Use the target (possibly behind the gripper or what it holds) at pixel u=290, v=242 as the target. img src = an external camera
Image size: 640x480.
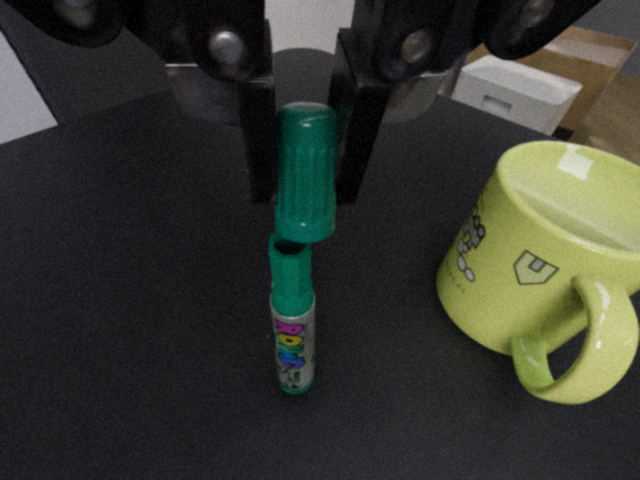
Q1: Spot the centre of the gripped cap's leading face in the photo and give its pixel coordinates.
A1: (305, 226)
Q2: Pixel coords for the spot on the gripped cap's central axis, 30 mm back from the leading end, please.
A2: (307, 119)
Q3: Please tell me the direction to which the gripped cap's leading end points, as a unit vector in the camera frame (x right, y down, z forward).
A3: [-0.05, 0.83, 0.56]
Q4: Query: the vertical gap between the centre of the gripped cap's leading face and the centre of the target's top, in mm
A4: 3 mm
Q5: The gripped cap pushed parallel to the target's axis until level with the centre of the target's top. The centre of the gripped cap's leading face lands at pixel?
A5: (305, 234)
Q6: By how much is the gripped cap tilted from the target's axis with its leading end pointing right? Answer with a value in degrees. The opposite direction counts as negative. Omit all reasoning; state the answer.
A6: -1.2
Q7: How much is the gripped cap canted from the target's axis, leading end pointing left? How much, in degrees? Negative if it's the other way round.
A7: +1.2
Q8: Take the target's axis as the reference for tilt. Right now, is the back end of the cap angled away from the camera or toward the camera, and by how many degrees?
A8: Away from the camera, 15.1 degrees
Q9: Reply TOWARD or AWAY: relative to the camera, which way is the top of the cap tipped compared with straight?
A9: AWAY
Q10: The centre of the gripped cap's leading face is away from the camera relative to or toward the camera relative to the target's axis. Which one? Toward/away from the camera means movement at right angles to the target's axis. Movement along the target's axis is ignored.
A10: Away
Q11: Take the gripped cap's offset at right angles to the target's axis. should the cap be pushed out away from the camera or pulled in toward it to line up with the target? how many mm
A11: pulled in toward the camera, 3 mm
